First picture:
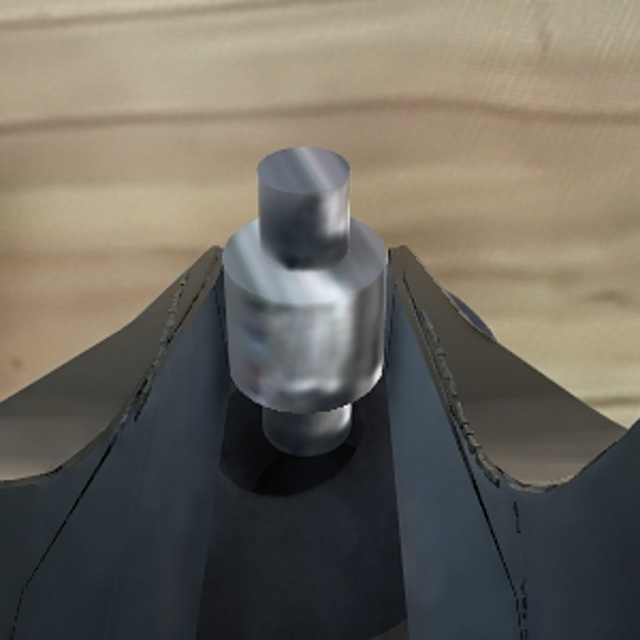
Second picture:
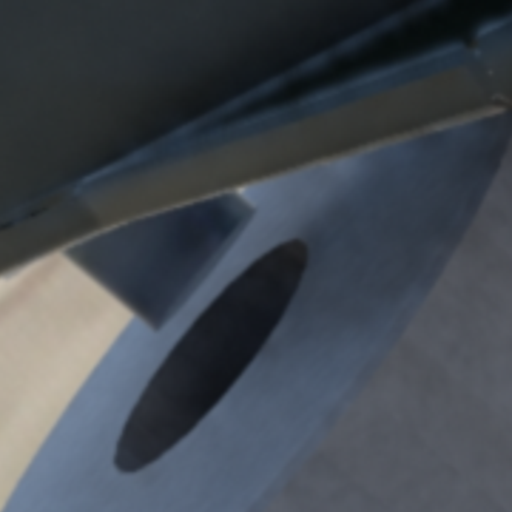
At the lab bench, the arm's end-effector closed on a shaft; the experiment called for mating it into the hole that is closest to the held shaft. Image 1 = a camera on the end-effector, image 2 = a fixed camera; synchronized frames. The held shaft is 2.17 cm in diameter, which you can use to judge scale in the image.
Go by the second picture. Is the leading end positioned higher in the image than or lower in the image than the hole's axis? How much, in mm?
higher, 5.1 mm
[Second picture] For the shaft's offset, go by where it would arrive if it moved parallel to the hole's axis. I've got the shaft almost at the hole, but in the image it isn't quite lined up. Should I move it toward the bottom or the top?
bottom
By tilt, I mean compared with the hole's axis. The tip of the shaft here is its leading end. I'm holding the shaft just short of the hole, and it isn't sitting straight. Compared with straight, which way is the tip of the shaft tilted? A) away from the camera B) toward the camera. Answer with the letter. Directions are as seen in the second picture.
B
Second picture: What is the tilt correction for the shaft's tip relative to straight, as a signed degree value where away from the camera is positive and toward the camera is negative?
+16°
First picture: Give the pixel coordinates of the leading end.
x=307, y=423
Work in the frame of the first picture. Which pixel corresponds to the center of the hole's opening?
x=288, y=425
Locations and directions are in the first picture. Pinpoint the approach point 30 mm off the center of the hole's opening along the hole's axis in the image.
x=239, y=294
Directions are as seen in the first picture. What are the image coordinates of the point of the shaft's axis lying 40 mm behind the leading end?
x=303, y=190
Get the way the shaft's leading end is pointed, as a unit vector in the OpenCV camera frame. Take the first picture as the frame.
[0.00, 0.88, 0.47]
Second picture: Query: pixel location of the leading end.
x=206, y=270
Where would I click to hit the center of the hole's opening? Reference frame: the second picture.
x=209, y=354
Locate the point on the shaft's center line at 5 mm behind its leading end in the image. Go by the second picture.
x=158, y=230
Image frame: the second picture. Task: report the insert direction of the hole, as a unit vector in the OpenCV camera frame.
[0.75, 0.60, 0.27]
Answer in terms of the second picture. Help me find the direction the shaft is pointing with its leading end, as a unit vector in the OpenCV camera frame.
[0.77, 0.64, 0.00]
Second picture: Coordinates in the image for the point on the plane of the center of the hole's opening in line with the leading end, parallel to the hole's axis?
x=248, y=304
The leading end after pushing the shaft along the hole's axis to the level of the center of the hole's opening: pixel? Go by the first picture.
x=313, y=441
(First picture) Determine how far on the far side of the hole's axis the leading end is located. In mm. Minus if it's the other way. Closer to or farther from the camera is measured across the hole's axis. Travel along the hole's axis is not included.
-4.4
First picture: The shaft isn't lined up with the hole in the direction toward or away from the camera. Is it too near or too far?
Too near
